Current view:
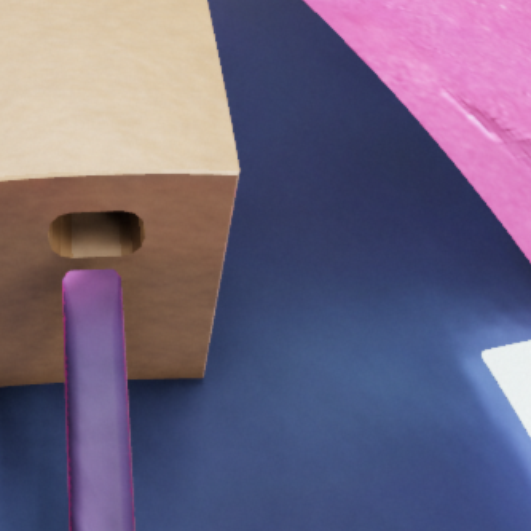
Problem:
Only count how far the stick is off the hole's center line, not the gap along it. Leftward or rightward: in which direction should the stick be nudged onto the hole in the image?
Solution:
Rightward
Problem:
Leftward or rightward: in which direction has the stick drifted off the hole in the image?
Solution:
Leftward
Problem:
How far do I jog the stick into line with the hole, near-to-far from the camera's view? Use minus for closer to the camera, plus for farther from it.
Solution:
-1.8 mm
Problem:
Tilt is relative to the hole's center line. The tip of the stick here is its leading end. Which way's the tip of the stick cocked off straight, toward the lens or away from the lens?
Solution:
Toward
